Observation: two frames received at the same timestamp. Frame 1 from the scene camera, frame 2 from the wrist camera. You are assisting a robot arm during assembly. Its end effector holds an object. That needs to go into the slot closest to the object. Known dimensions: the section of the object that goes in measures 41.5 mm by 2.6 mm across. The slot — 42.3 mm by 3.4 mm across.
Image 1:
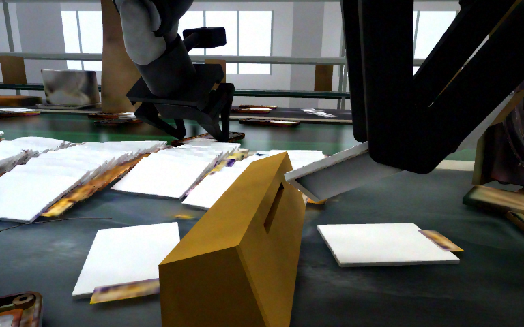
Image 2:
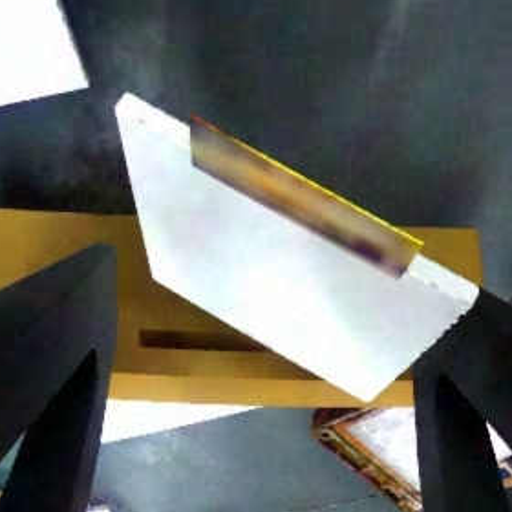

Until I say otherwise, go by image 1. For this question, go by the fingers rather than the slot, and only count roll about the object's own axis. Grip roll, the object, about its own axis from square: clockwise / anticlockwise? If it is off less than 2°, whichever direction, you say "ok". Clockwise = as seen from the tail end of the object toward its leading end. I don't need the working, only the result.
clockwise
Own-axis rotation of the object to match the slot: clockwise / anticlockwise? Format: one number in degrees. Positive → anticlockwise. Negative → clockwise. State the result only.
30
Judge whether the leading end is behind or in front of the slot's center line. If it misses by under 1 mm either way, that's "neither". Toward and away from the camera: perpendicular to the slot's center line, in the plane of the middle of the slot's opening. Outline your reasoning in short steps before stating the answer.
Image 1: leading end at [301, 190], slot at [275, 203]
Image 2: leading end at [261, 336], slot at [258, 343]
Let g be the gap along the axis, d the offset away from image 1's camera, and s the offset downward in image 1
s ≈ -1.8 mm
In image 1 it looks 9.3 mm out along the axis: 0.97 g + 0.23 d = 9.3
In image 2 it looks 0.2 mm across the axis (right is positive): -0.99 d + 0.12 s = 0.2
Solving: g = 9.7 mm, d = -0.4 mm
Answer: neither
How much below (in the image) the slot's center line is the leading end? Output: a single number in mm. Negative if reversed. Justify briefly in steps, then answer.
Leading end at [301, 190], slot at [275, 203]
Gap along the axis ≈ 9.6 mm
Pushed straight in, it lands at [274, 198]
Its miss has a component of 5.4 px toward the top of the picture
Scale that way ≈ 2.97 px/mm
Offset = 5.4 / 2.97 = 1.8 mm
Answer: -1.8
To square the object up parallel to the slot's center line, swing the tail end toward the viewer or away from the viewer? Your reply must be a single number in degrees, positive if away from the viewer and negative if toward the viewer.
1
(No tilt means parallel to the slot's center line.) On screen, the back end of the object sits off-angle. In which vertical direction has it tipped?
Up
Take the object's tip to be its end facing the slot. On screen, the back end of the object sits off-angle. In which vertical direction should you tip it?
Down
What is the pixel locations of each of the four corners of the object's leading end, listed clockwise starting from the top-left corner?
[281, 174], [313, 197], [315, 202], [284, 182]
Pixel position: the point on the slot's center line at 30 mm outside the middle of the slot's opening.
[364, 179]
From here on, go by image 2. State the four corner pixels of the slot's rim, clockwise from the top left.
[139, 329], [376, 336], [377, 354], [137, 347]
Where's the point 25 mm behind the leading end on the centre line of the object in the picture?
[271, 295]
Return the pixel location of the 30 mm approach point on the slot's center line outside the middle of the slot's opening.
[271, 278]
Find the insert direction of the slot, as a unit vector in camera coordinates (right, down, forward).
[-0.10, 0.53, 0.85]
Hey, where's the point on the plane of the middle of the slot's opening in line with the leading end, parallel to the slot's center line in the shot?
[258, 353]
